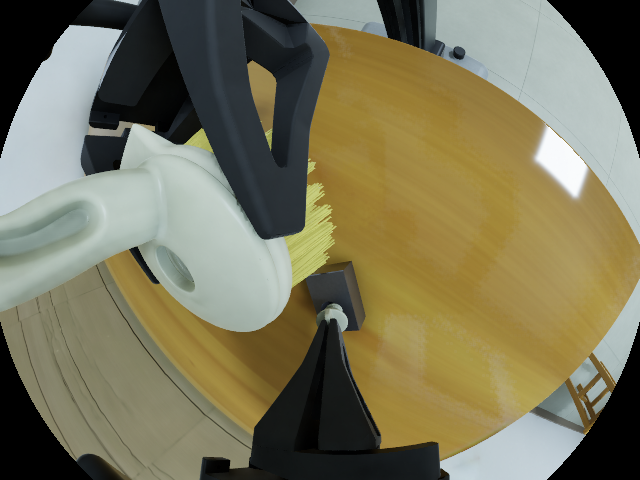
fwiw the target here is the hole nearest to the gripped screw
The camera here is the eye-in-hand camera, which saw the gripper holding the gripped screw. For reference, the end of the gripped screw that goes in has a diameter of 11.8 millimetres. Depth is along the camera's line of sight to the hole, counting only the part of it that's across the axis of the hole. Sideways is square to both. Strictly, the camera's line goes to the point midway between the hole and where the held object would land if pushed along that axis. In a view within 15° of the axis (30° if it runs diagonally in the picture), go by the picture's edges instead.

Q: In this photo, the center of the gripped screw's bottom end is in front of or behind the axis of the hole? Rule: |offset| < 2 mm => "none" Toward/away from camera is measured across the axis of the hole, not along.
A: In front
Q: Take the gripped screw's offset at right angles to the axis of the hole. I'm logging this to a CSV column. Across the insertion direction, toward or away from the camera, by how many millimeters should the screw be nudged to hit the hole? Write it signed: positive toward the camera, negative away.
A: -3.9
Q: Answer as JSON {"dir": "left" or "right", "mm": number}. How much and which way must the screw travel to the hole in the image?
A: {"dir": "left", "mm": 1.5}
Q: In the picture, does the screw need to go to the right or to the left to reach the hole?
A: It needs to go to the left.
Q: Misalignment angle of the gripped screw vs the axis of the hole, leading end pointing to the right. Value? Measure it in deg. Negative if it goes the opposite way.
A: -13.5
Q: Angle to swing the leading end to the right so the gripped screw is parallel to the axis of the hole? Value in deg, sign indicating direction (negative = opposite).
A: 13.5
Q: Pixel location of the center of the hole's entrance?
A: [330, 310]
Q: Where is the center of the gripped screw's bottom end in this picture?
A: [334, 309]
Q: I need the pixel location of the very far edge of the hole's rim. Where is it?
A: [325, 317]
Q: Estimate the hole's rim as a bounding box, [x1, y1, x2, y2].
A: [320, 301, 340, 319]
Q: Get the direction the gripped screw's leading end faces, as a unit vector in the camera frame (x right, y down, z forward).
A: [0.14, -0.26, 0.96]
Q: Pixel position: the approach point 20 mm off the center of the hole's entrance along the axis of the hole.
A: [319, 325]
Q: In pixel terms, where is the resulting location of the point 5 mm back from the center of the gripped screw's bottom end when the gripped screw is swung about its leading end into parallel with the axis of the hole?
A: [331, 313]
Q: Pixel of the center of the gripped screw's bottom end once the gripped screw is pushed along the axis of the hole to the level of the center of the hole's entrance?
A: [335, 308]
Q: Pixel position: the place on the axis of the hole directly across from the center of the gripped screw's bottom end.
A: [329, 311]
